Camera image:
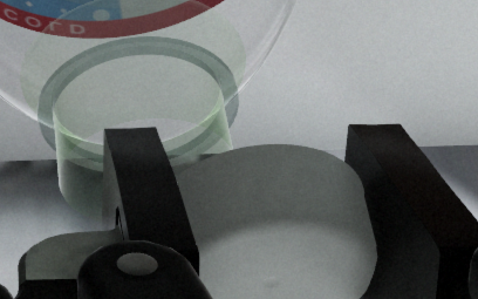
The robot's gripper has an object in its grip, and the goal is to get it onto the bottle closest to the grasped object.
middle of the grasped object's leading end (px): x=257, y=210
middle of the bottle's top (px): x=138, y=113
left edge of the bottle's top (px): x=38, y=129
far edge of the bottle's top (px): x=151, y=173
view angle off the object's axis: 55°
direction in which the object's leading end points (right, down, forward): [-0.03, -0.75, 0.66]
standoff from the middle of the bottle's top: 18 mm
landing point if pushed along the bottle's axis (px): x=236, y=107
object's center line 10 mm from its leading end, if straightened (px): x=270, y=275
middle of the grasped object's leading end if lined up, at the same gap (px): x=151, y=217
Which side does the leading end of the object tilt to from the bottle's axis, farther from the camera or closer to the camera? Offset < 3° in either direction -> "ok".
ok
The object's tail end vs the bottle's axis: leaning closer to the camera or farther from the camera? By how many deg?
1° closer
